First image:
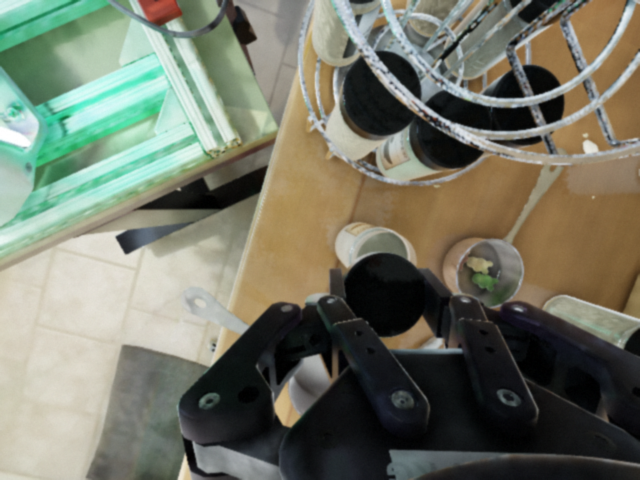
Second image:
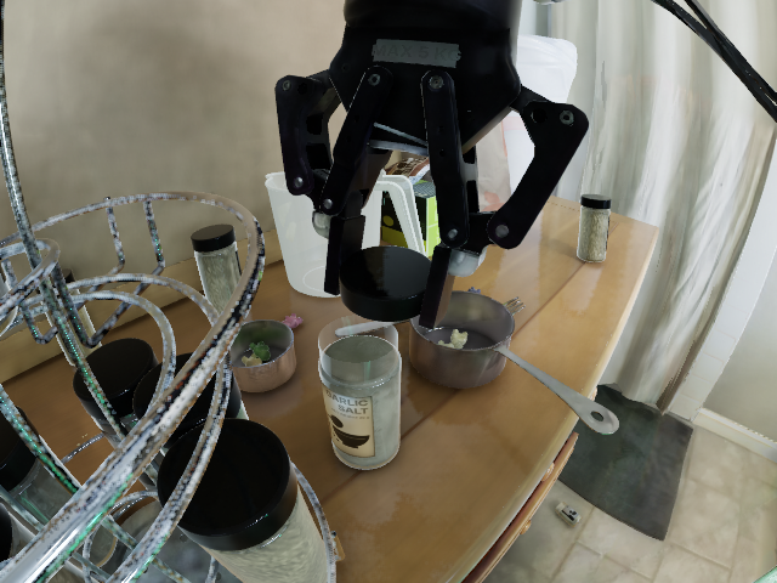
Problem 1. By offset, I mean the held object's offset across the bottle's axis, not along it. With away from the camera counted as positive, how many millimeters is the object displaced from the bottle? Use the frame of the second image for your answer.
4.3 mm

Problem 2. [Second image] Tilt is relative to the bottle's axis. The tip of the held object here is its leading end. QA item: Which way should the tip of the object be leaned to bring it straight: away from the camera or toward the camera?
The tip should be leaned 8° toward the camera.

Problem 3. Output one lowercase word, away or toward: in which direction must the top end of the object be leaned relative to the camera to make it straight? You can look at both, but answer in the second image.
away

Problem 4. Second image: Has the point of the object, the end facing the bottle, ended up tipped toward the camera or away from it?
Away from it

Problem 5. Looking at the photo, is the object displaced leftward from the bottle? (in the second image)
No
